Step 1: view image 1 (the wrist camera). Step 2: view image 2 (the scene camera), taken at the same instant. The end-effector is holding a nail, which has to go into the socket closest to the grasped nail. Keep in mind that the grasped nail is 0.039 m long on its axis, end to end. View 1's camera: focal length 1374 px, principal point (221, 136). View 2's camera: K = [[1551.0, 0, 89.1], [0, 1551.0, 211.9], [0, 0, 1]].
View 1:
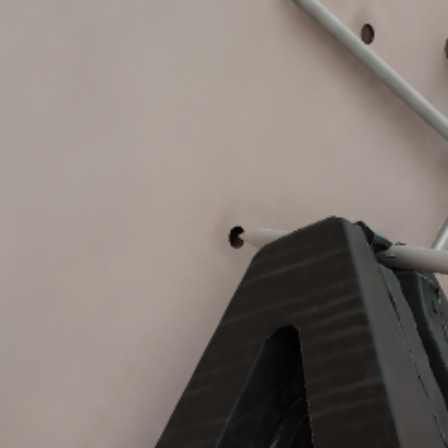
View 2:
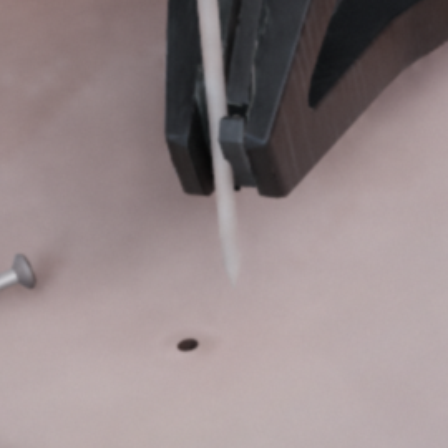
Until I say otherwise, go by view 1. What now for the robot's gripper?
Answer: Swing the nail's rear end 5° away from the camera, pivoting on its leading end. Shift the nail 0.64 cm away from the camera. Then push it straight in.
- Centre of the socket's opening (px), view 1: (237, 237)
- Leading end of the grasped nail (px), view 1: (240, 236)
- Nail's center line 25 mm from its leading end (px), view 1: (424, 259)
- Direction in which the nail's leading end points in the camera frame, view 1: [-0.62, -0.02, 0.79]
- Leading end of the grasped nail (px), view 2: (233, 287)
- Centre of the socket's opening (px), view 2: (187, 345)
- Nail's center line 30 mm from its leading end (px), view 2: (210, 38)
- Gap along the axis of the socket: 0.71 cm
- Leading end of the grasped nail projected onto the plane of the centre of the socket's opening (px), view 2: (243, 339)
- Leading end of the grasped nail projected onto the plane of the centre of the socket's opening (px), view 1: (193, 230)
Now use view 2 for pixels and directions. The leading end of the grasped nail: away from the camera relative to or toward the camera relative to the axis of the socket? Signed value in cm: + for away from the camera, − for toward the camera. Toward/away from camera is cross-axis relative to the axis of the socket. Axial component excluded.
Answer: -0.10
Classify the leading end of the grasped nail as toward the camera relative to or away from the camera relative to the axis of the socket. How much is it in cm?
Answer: Toward, 0.10 cm
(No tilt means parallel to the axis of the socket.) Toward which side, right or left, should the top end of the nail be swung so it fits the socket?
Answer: left
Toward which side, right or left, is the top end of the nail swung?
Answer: right
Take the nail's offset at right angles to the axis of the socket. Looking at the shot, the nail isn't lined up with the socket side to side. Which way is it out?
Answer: Right
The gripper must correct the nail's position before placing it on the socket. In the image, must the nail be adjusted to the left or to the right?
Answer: To the left
